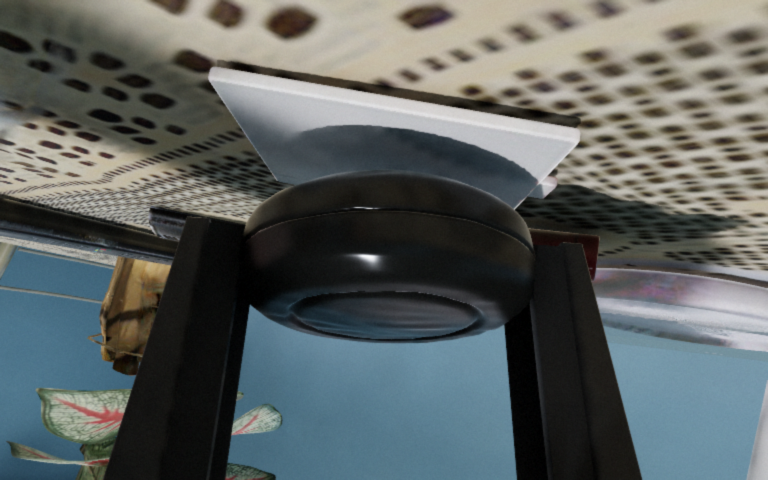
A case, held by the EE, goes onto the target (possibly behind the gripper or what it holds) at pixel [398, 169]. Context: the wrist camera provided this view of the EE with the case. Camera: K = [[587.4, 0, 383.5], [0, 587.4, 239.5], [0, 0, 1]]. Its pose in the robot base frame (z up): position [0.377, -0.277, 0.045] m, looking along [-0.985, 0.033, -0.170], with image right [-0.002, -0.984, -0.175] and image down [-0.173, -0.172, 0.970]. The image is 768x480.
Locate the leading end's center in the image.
[387, 219]
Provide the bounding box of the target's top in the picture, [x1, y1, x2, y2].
[203, 77, 606, 224]
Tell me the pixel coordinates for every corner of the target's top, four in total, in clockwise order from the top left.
[203, 77], [606, 145], [517, 224], [275, 183]
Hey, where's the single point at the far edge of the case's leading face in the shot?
[383, 258]
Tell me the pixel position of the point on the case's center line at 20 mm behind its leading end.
[385, 304]
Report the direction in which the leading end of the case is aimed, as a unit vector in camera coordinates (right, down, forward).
[0.03, -0.93, 0.37]
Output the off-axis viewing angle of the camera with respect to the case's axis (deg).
66°
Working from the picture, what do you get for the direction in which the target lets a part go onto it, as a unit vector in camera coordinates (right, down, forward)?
[0.18, -0.97, 0.17]
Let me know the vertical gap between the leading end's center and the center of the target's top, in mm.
12.4 mm
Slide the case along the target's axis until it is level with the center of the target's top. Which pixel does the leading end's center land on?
[397, 167]
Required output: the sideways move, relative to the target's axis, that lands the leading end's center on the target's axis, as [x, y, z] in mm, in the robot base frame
[-0.8, -0.3, 0.0]
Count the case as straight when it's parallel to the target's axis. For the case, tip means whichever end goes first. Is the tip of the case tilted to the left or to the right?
The tip is tilted to the left.
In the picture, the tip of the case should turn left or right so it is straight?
right
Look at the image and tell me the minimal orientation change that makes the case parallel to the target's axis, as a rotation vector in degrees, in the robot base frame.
[-8, -12, 0]
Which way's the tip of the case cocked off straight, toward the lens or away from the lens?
Away
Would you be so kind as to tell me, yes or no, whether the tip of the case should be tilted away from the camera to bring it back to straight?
No
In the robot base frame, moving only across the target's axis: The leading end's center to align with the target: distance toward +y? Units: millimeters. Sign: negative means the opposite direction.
-0.3
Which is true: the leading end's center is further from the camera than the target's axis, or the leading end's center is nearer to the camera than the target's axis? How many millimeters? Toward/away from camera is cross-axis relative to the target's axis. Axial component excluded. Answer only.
nearer, 0.8 mm
